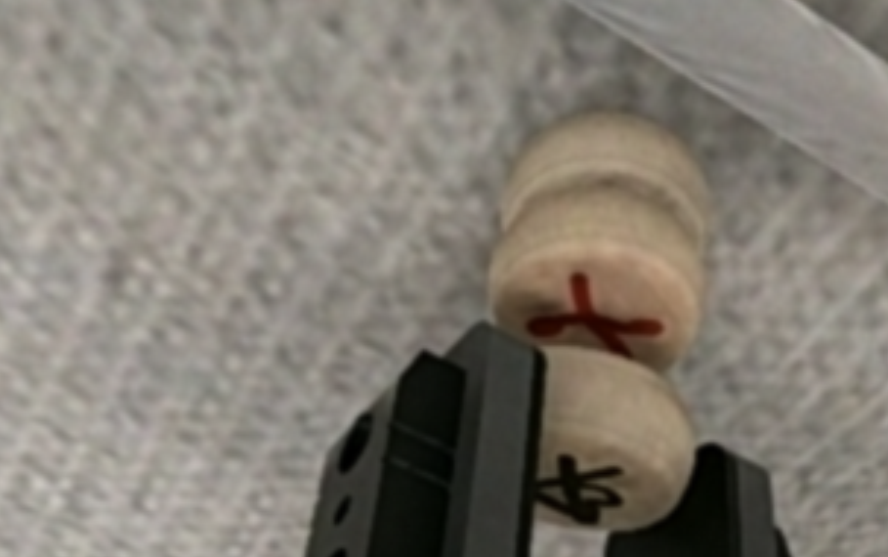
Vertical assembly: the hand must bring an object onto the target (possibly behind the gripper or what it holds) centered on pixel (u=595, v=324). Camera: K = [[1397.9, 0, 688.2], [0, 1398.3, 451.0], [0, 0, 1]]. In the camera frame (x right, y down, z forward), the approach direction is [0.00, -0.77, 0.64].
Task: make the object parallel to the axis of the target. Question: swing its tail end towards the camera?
Yes
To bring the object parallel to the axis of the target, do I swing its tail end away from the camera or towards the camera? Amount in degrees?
11° towards
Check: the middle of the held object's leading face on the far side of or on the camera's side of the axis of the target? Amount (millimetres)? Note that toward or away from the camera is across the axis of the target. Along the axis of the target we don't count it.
3.1 mm to the far side
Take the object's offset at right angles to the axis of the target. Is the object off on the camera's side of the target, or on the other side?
the other side
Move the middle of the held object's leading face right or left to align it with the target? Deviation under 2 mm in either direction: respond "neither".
neither
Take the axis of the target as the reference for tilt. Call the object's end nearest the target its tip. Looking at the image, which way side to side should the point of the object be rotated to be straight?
Left
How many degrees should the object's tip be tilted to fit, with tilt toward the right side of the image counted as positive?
-7°
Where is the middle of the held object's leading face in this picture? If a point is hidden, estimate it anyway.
x=588, y=399
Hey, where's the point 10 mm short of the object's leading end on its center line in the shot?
x=572, y=477
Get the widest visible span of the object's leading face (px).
213
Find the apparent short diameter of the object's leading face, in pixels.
106
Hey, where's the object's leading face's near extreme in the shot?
x=589, y=341
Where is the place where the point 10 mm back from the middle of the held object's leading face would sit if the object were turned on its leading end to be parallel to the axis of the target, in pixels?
x=584, y=469
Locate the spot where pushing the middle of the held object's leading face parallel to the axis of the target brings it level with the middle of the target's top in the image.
x=592, y=342
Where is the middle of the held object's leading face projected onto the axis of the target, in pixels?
x=591, y=380
